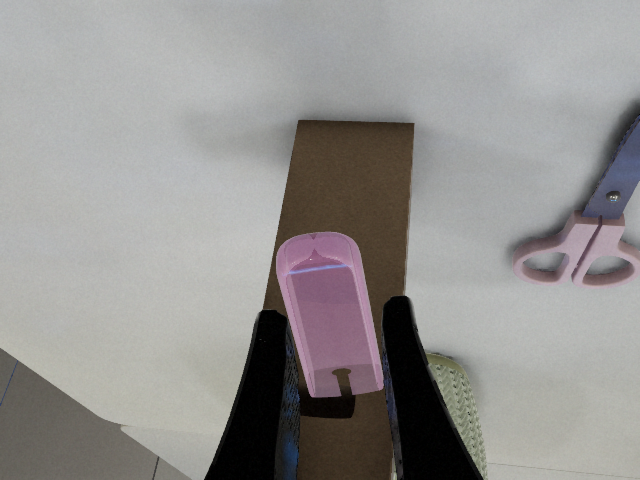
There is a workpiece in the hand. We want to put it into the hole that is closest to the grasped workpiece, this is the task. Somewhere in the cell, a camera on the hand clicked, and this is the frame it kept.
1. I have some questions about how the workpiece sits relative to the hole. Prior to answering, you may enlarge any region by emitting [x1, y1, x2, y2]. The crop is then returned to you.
[230, 230, 480, 480]
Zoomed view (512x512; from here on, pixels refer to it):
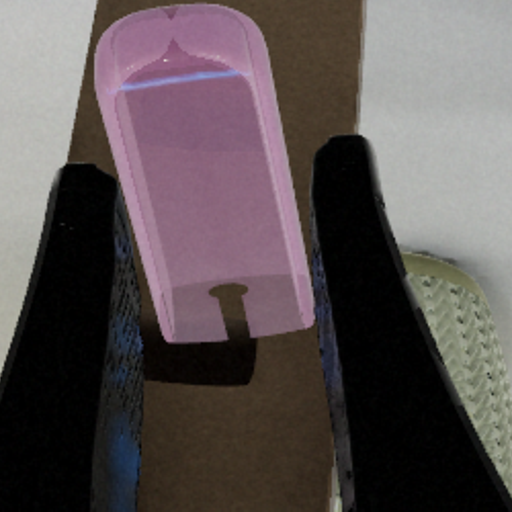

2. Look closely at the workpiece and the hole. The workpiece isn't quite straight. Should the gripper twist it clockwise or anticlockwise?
clockwise

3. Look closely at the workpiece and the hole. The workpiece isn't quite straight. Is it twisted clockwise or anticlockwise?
anticlockwise
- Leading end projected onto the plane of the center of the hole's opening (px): (244, 349)
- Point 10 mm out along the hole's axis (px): (169, 322)
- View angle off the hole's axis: 19°
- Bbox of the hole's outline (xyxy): [98, 308, 256, 386]

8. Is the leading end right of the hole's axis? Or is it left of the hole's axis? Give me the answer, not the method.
Right

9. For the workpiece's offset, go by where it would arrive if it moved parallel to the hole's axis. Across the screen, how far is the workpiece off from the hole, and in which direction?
8.5 mm to the right

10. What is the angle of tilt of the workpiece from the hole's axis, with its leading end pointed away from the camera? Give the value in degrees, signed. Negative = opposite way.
1

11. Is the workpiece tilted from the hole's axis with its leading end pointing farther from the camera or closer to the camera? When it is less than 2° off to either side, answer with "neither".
neither

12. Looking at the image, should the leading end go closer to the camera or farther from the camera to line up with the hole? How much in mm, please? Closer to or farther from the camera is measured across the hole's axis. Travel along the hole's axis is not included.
2.8 mm farther

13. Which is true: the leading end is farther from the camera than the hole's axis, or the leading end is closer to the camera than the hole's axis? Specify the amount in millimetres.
2.8 mm closer

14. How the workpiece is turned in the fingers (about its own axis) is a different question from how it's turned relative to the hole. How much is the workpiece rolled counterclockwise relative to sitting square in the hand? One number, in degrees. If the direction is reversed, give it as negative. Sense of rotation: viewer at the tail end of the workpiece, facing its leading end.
3
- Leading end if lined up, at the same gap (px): (163, 305)
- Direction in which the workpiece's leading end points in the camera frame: [0.10, 0.50, 0.86]
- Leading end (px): (236, 308)
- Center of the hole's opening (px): (177, 346)

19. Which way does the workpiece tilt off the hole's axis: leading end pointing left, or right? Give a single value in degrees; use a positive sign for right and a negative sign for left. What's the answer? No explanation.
1
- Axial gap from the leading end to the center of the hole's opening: 16.3 mm
